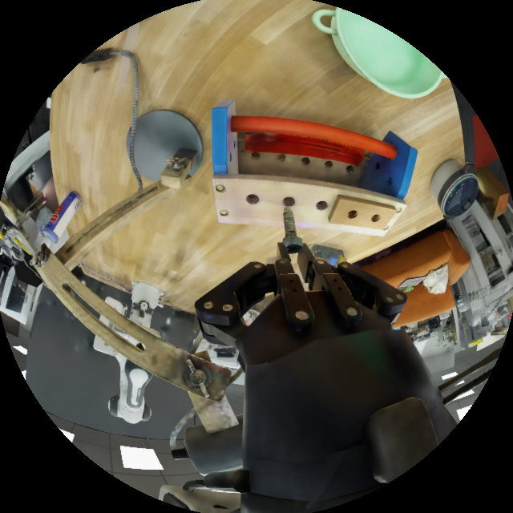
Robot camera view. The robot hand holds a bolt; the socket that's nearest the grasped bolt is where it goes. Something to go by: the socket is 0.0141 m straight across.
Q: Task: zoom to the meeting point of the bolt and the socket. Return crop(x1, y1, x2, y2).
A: crop(240, 170, 340, 270)
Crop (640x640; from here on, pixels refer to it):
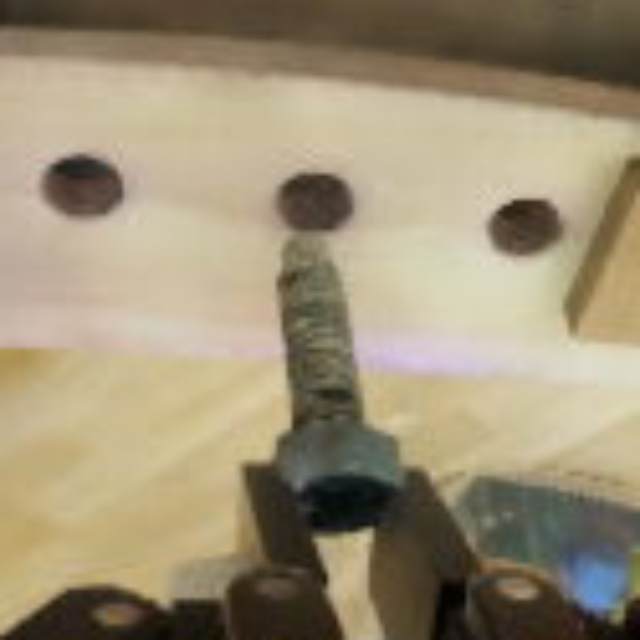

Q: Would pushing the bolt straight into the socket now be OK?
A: Not yet. Tilt the bolt's rear end 5 degrees closer to the camera, pivoting on its leading end. Move the bolt 2 mm right. Then guide it straight in.

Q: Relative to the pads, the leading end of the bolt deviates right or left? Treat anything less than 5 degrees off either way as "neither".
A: neither
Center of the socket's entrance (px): (313, 203)
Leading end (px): (305, 248)
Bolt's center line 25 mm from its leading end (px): (321, 364)
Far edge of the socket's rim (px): (316, 233)
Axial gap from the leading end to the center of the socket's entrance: 11 mm
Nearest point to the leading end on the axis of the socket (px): (318, 246)
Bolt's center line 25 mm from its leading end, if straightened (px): (317, 357)
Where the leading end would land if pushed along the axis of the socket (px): (300, 206)
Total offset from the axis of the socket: 2 mm
